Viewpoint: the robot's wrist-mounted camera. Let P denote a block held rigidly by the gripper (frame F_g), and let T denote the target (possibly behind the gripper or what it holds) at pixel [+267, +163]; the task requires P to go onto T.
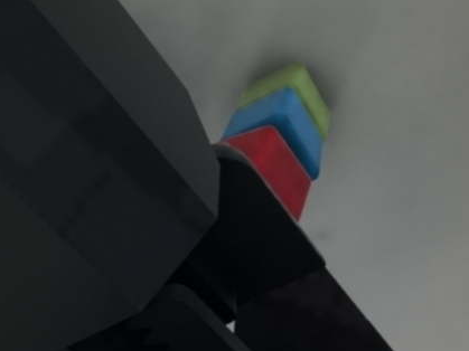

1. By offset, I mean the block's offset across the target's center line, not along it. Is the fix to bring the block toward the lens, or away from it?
Away from the lens, 5 mm.
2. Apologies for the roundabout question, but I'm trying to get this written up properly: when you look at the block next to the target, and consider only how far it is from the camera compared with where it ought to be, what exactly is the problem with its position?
It's too close to the camera
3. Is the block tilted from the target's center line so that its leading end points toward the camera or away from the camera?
Toward
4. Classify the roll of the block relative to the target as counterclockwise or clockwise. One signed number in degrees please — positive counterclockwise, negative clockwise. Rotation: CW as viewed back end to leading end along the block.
0
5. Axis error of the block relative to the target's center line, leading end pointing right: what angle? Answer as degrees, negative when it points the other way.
4
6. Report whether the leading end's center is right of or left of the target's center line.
Left
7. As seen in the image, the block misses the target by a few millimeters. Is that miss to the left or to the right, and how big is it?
To the left, 2 mm
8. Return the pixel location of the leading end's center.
(259, 161)
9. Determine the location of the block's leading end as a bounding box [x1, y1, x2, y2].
[205, 120, 315, 196]
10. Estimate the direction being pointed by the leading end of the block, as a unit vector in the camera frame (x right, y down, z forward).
[0.34, -0.71, 0.62]
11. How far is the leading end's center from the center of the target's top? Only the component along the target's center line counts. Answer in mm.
9 mm
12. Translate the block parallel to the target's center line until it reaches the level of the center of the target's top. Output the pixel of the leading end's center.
(264, 147)
